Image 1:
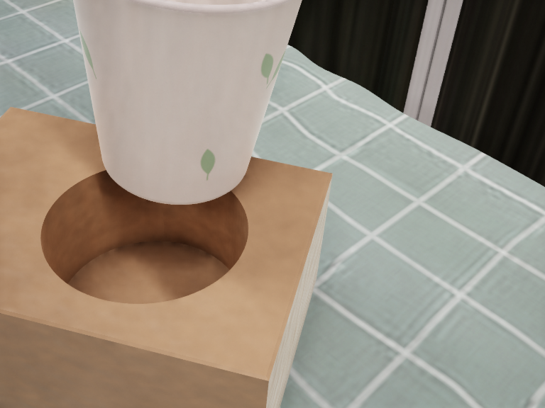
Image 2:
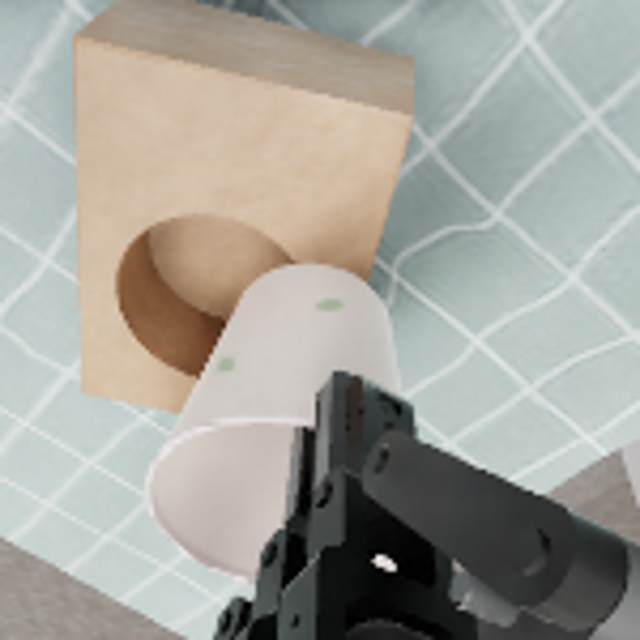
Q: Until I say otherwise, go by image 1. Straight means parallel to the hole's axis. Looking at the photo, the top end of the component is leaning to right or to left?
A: right

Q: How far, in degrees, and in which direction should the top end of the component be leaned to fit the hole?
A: 4° to the left

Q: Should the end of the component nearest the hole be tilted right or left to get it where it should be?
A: right

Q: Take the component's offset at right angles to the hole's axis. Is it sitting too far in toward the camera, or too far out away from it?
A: Too far out away from it

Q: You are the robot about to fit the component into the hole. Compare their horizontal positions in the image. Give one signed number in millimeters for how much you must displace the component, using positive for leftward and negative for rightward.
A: +10.9 mm

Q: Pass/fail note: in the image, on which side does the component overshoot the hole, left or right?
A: Right
